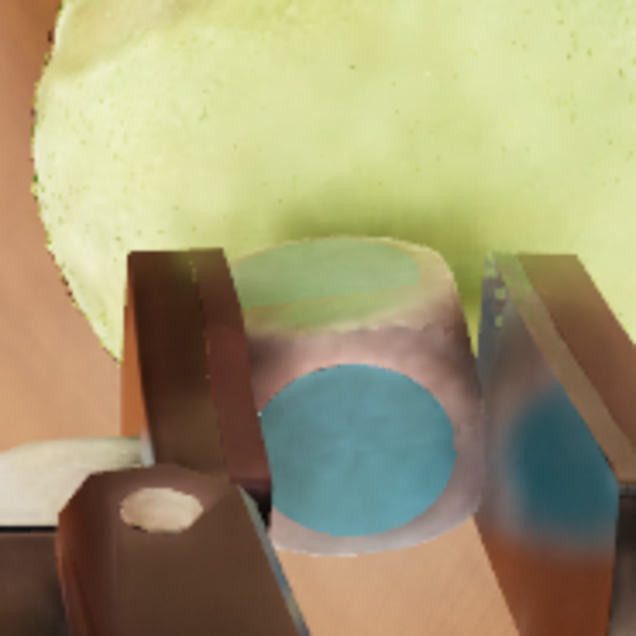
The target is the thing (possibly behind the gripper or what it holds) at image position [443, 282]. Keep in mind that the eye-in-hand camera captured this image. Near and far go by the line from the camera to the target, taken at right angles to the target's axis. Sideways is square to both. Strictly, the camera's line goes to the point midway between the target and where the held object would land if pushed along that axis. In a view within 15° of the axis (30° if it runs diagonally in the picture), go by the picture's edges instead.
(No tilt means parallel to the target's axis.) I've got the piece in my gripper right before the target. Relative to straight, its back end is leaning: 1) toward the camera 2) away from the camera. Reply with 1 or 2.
1
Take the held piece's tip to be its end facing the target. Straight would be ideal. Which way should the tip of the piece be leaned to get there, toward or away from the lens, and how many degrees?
Toward the lens, 6°
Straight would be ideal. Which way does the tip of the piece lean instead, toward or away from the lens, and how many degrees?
Away from the lens, 6°
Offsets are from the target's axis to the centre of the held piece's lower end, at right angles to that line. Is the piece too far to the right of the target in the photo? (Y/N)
N
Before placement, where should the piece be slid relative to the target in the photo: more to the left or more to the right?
It should be slid more to the right.
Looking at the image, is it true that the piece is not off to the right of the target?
Yes
